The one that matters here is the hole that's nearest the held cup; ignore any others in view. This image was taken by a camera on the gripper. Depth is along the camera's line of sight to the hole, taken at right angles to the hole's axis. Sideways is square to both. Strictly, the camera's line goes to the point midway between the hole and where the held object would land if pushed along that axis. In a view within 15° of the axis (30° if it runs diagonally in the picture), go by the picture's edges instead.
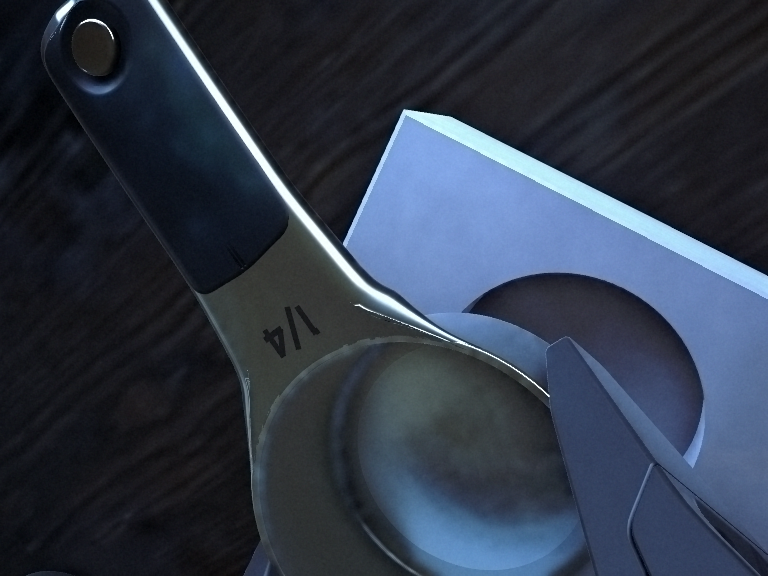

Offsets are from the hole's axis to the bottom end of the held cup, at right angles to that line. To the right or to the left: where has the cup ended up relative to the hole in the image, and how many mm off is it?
To the left, 9.8 mm
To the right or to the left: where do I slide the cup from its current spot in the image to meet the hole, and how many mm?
To the right, 9.8 mm
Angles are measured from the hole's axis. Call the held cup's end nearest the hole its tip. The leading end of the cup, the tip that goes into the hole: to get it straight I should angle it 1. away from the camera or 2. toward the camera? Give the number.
1
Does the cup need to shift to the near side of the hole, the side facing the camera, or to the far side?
near
